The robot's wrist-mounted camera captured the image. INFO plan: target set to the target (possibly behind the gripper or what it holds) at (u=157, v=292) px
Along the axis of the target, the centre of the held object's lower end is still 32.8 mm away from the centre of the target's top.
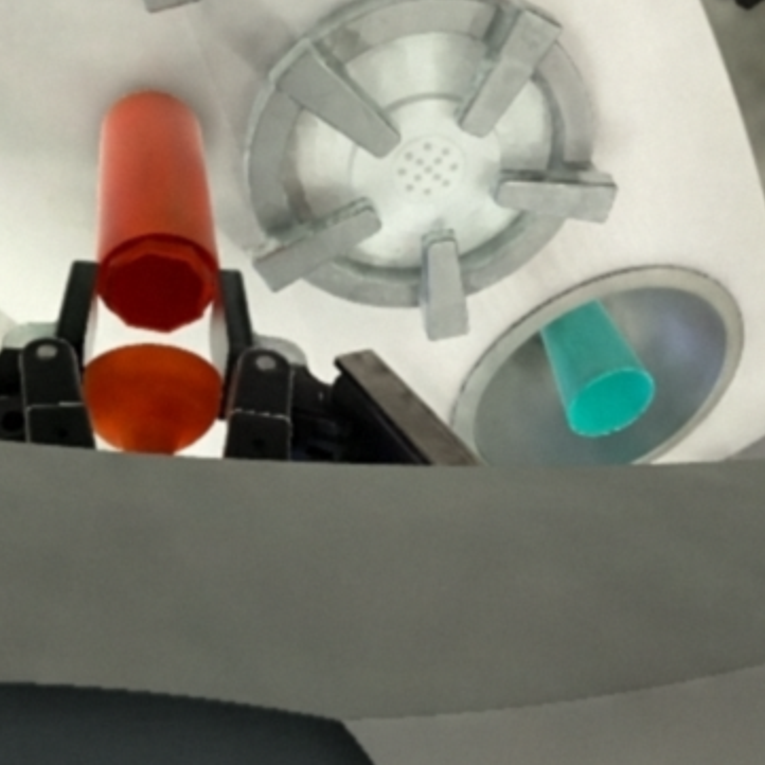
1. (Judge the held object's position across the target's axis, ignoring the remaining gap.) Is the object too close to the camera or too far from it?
Too far
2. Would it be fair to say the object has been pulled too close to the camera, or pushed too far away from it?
pushed
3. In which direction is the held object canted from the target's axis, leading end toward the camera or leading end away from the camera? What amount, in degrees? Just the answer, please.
toward, 4 degrees
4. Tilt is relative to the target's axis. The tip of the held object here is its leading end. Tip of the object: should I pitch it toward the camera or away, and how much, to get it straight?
Away, 4°
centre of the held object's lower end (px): (150, 390)
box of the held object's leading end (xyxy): [77, 341, 224, 433]
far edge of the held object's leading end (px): (147, 434)
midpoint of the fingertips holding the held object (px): (154, 294)
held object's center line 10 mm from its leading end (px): (148, 424)
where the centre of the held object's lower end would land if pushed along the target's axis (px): (155, 301)
